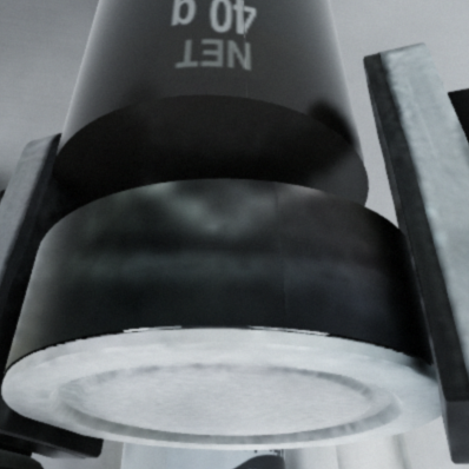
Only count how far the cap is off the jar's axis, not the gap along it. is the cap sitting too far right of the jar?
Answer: yes
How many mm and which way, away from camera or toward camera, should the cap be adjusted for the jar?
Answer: 3 mm away from the camera.
